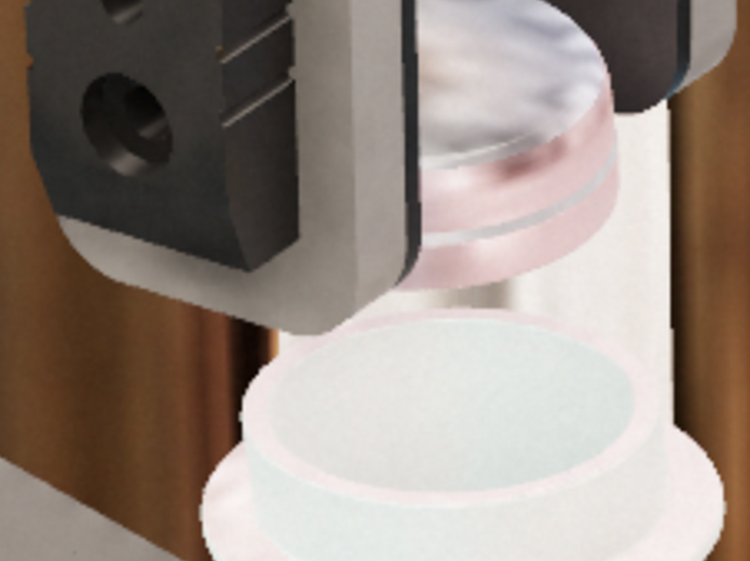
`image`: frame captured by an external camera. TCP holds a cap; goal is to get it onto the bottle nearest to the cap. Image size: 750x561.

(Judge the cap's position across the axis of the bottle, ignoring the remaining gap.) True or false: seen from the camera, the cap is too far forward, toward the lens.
False
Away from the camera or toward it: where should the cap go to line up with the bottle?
Toward it
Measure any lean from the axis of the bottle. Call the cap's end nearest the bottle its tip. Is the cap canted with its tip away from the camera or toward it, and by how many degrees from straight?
Tip away from the camera, 2°
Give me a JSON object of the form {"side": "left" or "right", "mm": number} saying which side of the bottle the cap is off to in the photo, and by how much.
{"side": "left", "mm": 4}
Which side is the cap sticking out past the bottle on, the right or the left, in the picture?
left
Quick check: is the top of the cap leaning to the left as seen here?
No.
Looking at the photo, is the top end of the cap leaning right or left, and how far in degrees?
Right, 4°
